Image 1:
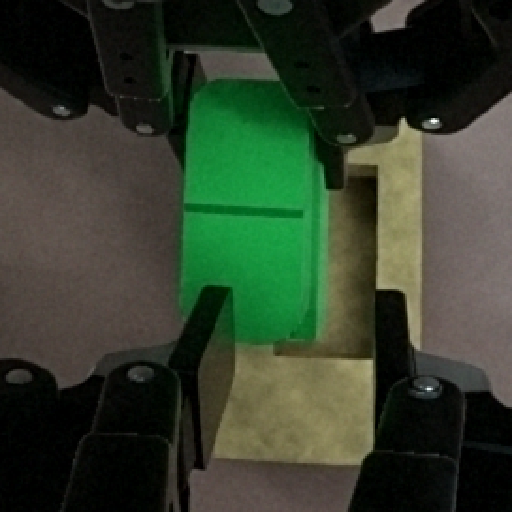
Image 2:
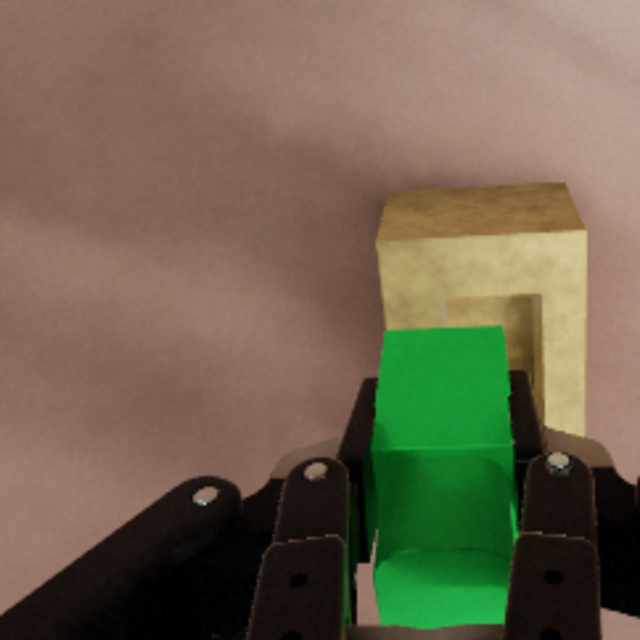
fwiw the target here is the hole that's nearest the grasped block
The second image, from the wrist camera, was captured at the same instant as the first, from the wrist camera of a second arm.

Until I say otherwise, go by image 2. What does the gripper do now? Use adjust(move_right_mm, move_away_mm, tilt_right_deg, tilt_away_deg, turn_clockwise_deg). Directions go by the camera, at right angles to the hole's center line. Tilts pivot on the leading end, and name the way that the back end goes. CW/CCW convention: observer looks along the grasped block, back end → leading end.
adjust(14.4, 12.5, 0, -5, 0)

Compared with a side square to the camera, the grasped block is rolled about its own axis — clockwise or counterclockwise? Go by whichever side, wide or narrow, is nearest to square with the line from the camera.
Counterclockwise
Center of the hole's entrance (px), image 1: (326, 260)
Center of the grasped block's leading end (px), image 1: (273, 211)
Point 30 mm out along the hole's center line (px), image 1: (321, 257)
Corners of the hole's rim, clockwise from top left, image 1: (279, 161), (378, 164), (376, 359), (273, 356)
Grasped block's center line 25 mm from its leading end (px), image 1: (261, 211)
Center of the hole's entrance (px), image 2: (495, 378)
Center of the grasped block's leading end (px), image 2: (450, 413)
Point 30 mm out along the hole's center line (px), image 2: (502, 450)
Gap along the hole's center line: 28.7 mm
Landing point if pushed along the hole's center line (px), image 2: (450, 348)
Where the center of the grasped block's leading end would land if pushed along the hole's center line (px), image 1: (283, 220)

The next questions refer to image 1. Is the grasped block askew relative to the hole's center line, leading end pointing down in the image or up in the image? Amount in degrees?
5 deg up

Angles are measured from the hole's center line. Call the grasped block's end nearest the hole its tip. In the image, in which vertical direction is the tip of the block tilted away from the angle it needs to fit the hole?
Up
